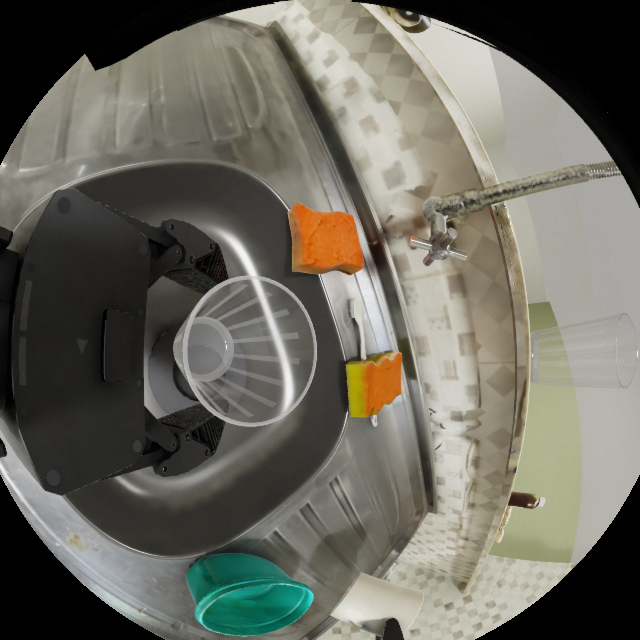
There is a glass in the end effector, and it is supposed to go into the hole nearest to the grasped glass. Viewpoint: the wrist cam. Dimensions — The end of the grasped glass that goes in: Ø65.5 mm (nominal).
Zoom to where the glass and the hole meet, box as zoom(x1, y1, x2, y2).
zoom(110, 270, 290, 450)
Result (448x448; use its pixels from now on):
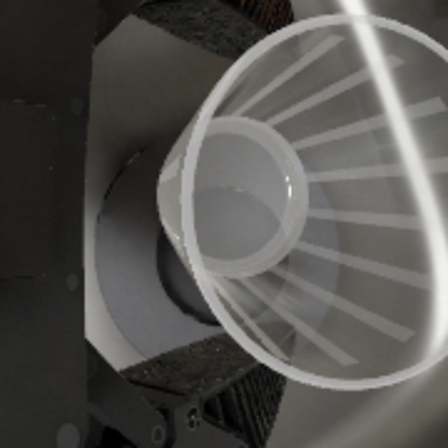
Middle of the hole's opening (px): [224, 257]
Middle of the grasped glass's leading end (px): [228, 196]
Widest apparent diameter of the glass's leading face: 144 px
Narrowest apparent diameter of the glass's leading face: 133 px
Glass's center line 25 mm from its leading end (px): [245, 197]
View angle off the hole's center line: 15 deg
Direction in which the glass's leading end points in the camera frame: [-0.68, 0.09, 0.73]

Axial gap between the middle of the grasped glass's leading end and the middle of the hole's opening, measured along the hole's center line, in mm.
Hard to tell from nearly end-on: probably 6 to 36 mm. A side view would help.
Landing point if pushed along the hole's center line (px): [213, 195]
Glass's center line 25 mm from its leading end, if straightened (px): [244, 197]

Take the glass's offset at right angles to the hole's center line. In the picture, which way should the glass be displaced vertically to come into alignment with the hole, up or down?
Down

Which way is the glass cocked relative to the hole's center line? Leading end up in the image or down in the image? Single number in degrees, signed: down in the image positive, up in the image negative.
0

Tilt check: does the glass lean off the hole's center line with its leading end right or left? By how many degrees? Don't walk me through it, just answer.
Left, 1 deg

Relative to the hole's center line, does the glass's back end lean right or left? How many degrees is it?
Right, 1 deg
